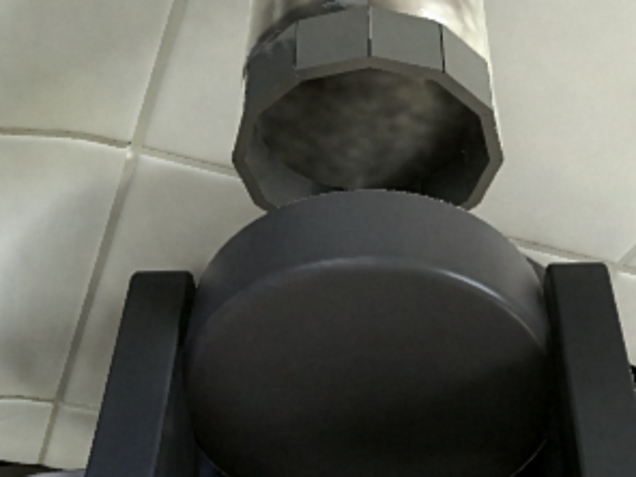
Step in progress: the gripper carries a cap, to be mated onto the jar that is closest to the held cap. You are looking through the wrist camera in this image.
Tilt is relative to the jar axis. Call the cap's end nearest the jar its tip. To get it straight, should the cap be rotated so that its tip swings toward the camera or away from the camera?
Toward the camera

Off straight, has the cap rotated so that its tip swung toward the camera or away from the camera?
Away from the camera
